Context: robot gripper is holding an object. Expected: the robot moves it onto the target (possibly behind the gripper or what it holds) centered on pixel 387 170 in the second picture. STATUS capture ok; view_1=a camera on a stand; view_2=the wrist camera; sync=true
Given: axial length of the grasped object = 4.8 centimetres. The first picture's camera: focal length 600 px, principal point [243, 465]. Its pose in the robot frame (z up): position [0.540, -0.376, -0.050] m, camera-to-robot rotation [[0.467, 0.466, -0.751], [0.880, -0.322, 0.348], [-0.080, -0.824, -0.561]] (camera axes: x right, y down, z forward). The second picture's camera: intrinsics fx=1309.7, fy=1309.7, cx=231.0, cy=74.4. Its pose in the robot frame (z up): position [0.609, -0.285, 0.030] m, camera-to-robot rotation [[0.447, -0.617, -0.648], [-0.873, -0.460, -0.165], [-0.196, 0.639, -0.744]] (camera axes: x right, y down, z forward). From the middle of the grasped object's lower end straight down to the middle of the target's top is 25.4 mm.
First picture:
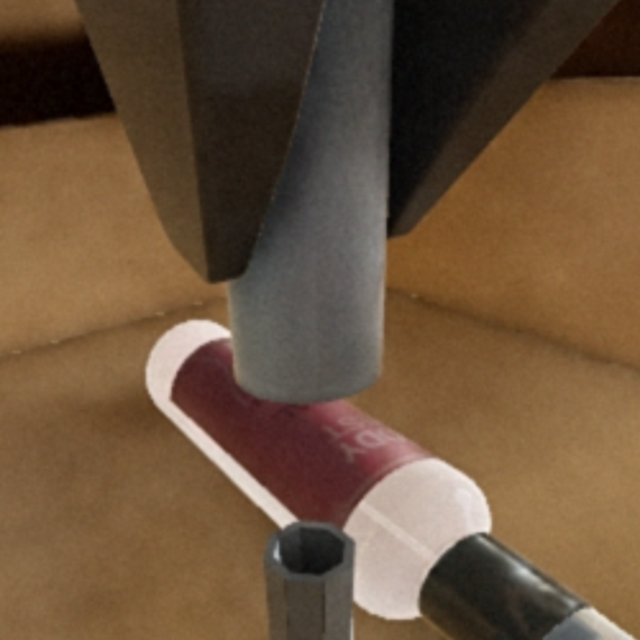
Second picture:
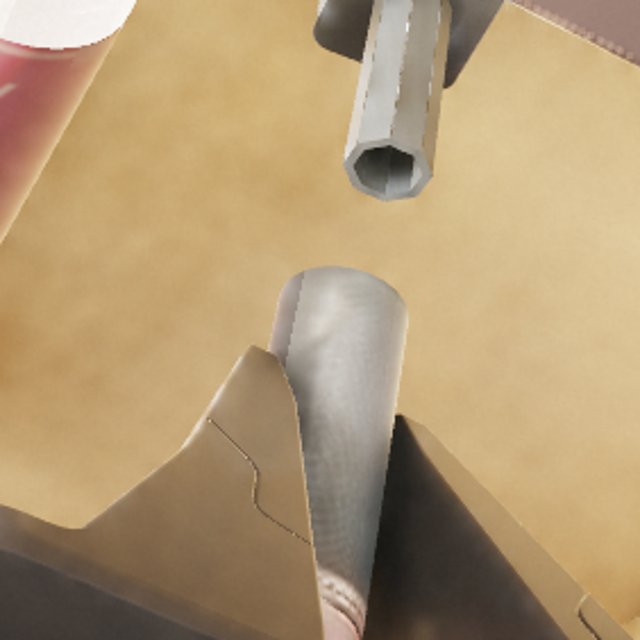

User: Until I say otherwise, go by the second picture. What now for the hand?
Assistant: Move the object 3 mm to the right and 2 mm toward the viewer. Then push it straight on.
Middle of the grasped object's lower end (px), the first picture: [307, 369]
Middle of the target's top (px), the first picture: [309, 550]
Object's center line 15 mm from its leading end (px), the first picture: [303, 236]
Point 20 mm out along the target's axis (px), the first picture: [306, 423]
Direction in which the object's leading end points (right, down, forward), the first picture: [0.09, 0.83, 0.55]
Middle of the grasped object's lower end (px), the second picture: [343, 309]
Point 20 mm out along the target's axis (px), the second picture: [371, 274]
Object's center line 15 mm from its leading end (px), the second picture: [326, 405]
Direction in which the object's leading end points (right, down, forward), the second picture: [0.20, -0.65, 0.73]
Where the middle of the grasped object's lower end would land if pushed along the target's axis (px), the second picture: [366, 175]
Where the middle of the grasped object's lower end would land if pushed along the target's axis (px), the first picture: [310, 534]
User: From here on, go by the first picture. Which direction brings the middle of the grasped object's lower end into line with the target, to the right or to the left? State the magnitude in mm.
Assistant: 0 mm
